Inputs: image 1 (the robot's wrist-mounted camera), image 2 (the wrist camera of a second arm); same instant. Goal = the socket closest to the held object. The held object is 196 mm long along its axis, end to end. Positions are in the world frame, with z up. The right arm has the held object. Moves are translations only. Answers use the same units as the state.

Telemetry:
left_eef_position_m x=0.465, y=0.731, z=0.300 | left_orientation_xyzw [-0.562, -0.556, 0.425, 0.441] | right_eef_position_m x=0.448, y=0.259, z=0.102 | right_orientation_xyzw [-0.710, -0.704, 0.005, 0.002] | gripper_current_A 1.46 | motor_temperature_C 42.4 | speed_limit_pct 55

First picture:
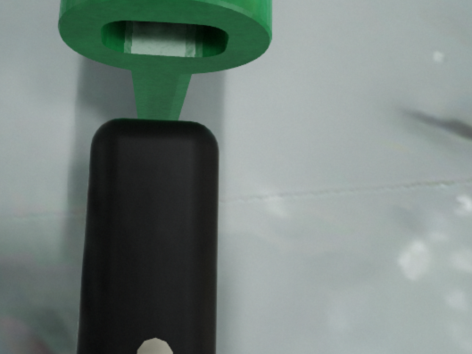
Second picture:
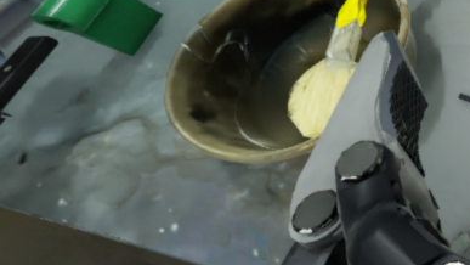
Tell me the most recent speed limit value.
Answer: 55%
